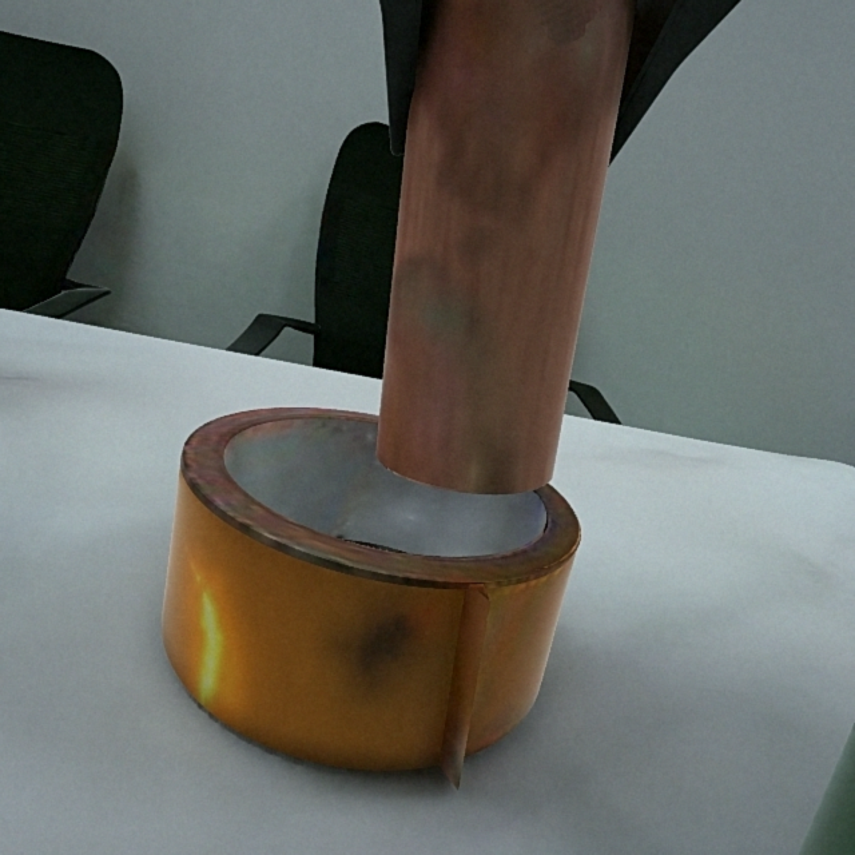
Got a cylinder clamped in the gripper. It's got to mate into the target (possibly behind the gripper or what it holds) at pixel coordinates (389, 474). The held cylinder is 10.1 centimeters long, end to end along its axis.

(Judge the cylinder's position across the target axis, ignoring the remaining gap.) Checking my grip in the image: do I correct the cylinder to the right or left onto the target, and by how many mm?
Left, 16.8 mm
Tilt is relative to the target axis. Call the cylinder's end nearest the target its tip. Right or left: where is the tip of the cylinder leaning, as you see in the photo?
right
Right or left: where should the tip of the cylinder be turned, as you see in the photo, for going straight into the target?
left
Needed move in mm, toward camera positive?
4.6 mm
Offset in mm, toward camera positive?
-4.6 mm
